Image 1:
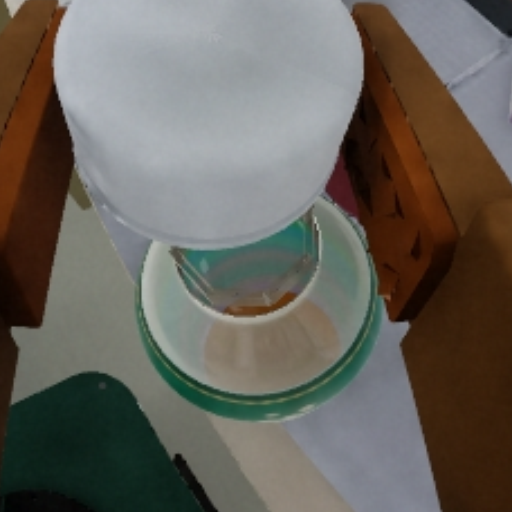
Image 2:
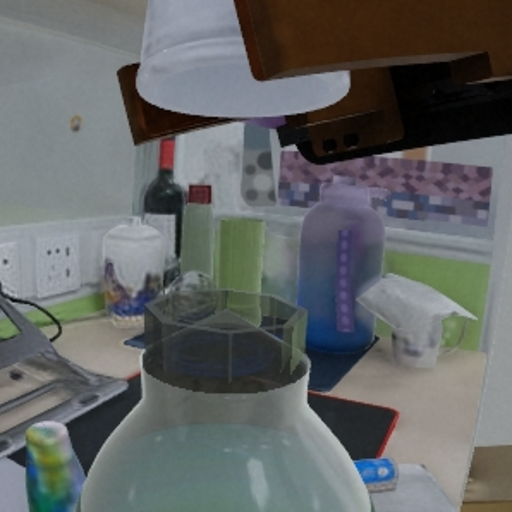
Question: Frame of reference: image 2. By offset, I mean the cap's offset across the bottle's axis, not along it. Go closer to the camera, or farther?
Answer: Farther.

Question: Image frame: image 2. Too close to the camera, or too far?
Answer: Too close.

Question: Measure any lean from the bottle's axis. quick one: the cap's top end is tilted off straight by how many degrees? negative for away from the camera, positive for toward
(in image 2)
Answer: -8°

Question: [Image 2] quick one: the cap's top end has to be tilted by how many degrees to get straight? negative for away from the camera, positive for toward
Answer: +8°

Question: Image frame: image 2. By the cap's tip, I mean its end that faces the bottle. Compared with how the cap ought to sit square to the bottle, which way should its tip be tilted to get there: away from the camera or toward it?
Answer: Away from the camera

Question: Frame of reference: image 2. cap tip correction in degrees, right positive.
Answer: -4
